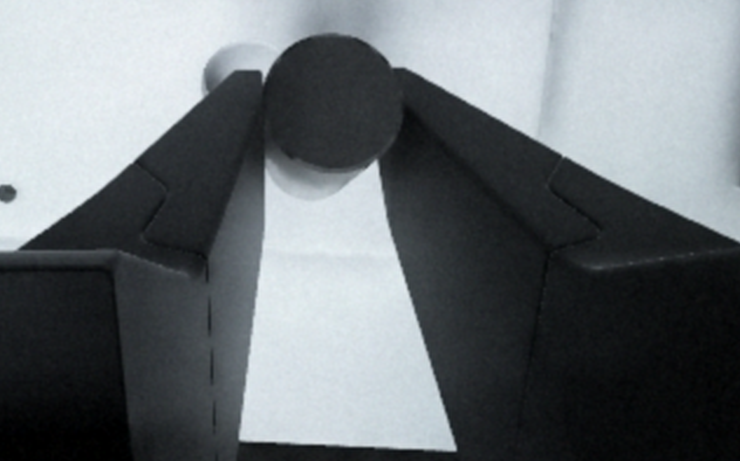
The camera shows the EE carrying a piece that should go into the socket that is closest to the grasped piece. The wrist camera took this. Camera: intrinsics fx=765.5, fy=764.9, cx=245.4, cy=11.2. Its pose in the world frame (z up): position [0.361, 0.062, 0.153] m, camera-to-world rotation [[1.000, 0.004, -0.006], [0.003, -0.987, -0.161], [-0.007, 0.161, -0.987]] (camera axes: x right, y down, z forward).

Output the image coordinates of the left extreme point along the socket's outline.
[201, 90]

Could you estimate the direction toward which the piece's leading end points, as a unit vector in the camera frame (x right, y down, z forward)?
[0.03, 0.30, 0.95]

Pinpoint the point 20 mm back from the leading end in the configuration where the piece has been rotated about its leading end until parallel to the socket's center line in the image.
[319, 199]

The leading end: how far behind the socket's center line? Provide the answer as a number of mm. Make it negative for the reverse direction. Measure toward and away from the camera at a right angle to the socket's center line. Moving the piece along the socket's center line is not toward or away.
11

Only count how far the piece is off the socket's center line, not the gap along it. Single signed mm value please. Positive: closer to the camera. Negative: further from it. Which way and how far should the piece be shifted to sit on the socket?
11

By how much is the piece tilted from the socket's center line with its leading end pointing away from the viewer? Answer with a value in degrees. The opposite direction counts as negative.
27

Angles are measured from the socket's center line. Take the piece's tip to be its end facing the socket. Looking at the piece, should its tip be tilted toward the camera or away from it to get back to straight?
toward

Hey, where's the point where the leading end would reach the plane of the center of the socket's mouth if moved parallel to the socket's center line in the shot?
[305, 133]

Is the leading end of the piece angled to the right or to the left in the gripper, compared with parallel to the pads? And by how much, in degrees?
1 degree right

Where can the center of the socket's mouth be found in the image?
[247, 85]

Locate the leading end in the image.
[309, 153]

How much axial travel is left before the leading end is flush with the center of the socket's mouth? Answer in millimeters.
Can't tell exactly from nearly end-on: about 2 to 18 mm. A look from the side would help.

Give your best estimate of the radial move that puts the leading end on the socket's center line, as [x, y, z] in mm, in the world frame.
[-10.8, 9.3, 0.0]

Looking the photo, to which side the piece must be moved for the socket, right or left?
Left

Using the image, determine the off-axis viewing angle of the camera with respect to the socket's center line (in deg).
15

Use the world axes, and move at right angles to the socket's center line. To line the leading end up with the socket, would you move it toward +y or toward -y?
+y

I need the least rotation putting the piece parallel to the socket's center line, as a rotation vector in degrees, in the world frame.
[27, 1, 0]

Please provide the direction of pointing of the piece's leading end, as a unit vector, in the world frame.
[0.02, -0.45, -0.89]
